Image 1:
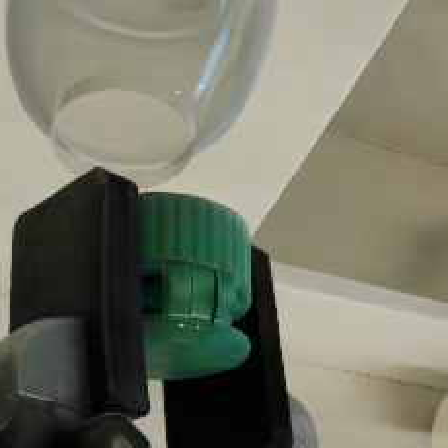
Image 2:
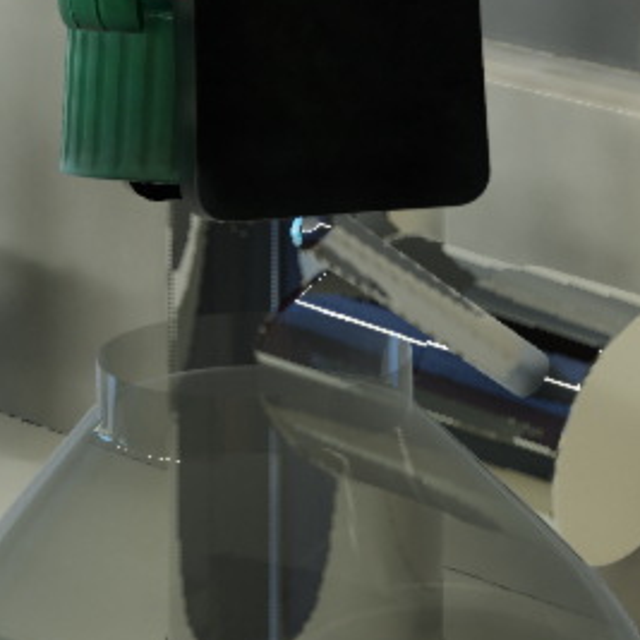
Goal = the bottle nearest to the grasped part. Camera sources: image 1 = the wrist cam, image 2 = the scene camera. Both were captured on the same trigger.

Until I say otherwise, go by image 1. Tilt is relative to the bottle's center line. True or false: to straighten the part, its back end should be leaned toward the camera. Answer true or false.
true
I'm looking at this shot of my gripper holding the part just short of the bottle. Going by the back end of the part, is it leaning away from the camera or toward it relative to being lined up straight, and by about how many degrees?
Away from the camera, 11.1°
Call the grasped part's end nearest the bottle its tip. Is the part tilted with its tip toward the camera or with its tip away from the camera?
It's tilted 11.1° with its tip toward the camera.
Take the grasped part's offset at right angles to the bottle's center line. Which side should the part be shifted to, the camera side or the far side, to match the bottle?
The camera side, 10.4 mm.
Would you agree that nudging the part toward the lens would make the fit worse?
No
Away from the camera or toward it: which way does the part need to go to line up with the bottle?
toward
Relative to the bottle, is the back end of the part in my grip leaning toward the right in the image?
Yes
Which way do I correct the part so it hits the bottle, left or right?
left
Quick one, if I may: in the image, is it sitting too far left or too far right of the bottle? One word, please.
right
